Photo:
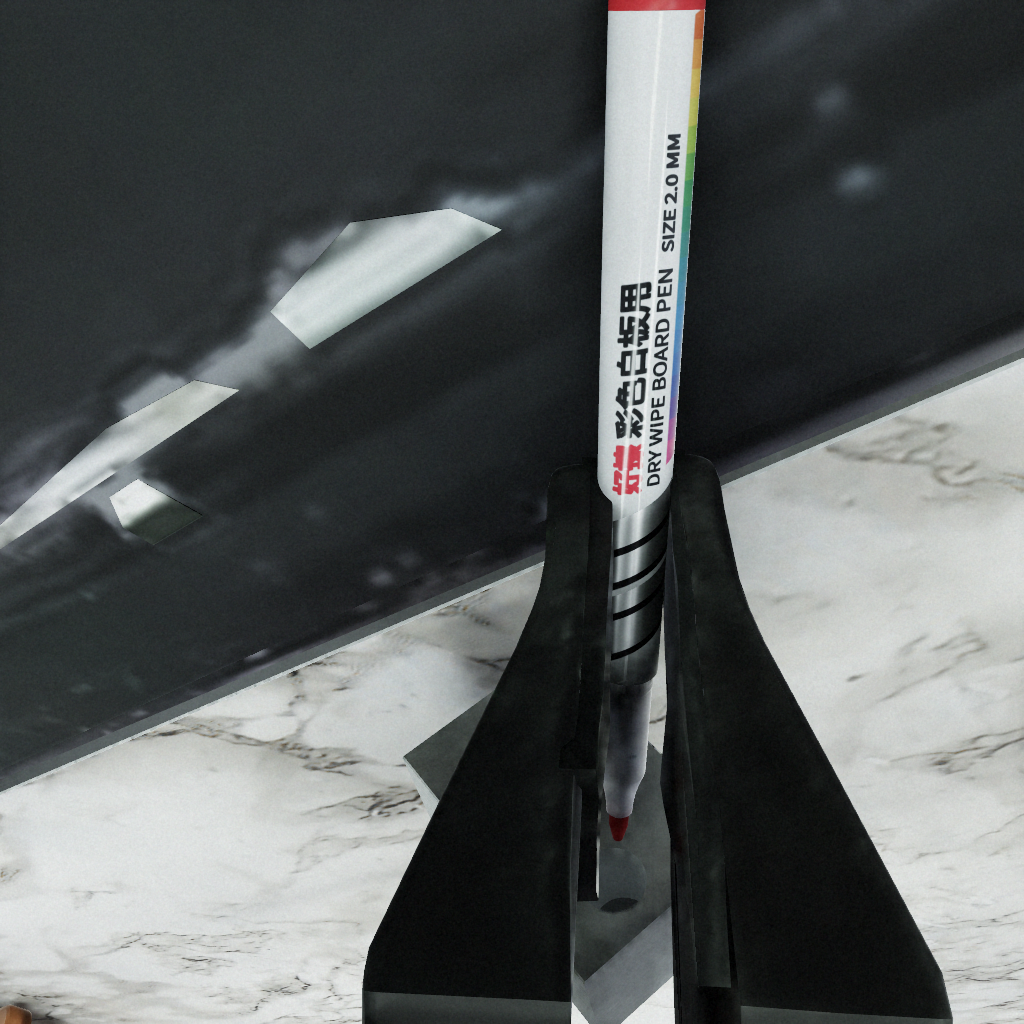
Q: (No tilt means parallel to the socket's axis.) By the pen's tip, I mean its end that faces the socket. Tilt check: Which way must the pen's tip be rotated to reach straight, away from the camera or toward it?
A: The tip must be rotated 17° away from the camera.

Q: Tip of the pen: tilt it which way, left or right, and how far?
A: 11° to the right

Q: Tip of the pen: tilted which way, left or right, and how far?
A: 11° to the left

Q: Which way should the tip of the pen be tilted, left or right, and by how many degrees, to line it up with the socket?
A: Right, 11 degrees

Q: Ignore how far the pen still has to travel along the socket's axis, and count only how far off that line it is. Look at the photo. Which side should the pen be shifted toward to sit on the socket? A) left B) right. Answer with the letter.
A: A
